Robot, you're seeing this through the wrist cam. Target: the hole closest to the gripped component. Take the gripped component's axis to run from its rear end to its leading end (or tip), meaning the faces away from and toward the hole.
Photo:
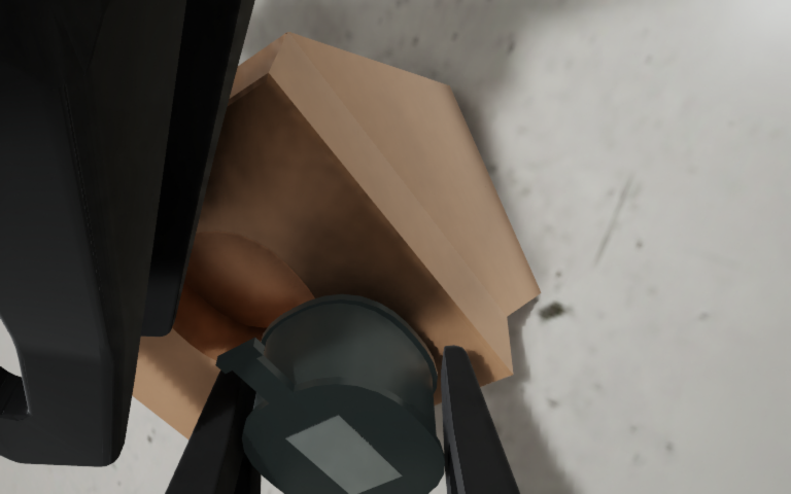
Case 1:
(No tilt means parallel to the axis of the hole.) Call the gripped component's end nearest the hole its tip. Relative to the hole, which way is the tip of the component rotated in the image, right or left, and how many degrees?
Left, 3 degrees
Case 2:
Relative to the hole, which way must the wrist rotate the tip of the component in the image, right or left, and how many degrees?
Right, 3 degrees
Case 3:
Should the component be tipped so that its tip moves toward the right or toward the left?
Its tip should move toward the right.
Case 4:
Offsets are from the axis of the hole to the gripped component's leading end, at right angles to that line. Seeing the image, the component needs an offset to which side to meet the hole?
The left
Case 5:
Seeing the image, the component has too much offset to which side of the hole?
The right
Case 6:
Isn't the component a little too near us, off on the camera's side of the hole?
No
